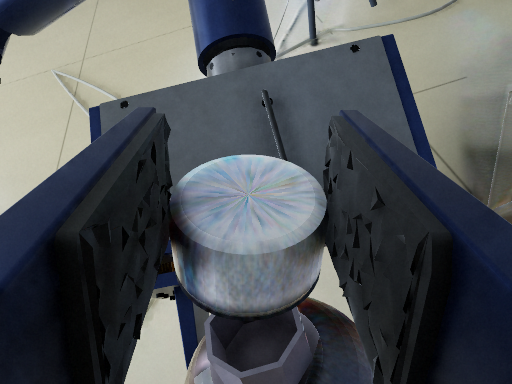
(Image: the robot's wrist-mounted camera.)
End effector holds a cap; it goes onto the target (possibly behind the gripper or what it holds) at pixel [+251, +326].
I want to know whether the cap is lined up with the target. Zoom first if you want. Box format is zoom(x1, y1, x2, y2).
zoom(130, 124, 390, 384)
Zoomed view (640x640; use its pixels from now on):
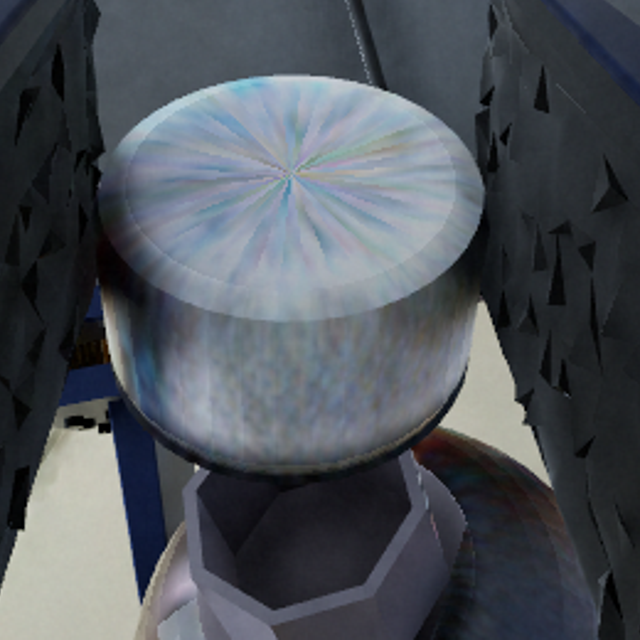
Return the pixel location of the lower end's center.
(290, 333)
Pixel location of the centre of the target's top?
(299, 498)
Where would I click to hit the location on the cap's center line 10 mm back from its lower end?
(289, 251)
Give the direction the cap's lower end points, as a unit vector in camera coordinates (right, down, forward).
[0.00, 0.78, 0.62]
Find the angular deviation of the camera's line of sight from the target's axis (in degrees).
33°
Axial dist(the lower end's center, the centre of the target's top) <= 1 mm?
No
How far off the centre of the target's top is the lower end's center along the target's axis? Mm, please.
23.9 mm
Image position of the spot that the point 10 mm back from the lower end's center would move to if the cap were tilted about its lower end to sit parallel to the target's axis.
(261, 259)
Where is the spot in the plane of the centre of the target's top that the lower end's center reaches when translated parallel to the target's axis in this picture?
(345, 474)
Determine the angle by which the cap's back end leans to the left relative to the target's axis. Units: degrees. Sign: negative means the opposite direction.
-14
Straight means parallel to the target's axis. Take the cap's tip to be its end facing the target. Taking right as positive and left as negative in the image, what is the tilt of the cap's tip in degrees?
-14°
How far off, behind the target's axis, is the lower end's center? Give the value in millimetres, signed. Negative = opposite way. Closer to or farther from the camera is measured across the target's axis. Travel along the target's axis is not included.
0.3
